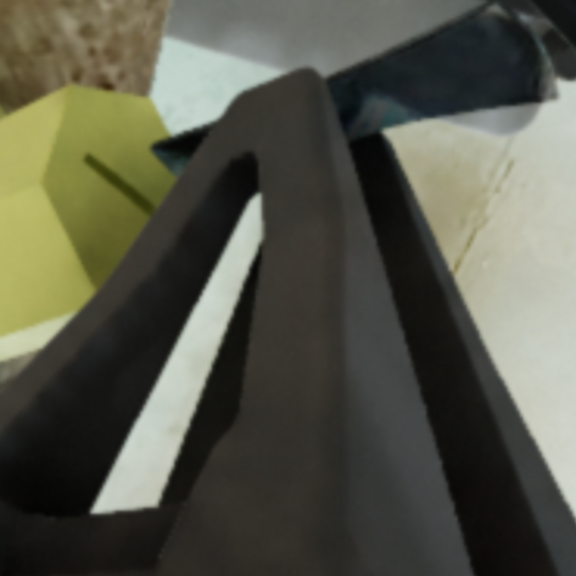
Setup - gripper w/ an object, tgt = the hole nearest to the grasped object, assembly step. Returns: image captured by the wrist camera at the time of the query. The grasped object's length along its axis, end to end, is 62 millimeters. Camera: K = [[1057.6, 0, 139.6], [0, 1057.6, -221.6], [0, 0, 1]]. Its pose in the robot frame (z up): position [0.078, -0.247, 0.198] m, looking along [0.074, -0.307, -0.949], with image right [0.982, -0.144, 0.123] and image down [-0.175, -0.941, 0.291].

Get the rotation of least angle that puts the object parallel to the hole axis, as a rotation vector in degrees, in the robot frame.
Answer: [0, 1, 0]
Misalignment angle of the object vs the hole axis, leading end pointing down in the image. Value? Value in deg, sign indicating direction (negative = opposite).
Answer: 0
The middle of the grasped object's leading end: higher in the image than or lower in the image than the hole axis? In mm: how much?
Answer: 1.8 mm lower
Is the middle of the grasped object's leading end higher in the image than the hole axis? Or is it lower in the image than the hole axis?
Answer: Lower
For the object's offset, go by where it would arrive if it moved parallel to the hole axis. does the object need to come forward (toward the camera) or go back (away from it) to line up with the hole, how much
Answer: forward, 7.2 mm
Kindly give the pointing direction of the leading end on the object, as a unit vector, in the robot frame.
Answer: [-0.74, -0.51, -0.44]
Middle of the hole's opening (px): [128, 190]
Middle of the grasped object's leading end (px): [184, 181]
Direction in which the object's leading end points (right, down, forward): [-0.70, 0.48, 0.52]
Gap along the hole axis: 5.2 mm
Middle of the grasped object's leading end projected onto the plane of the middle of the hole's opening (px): [160, 190]
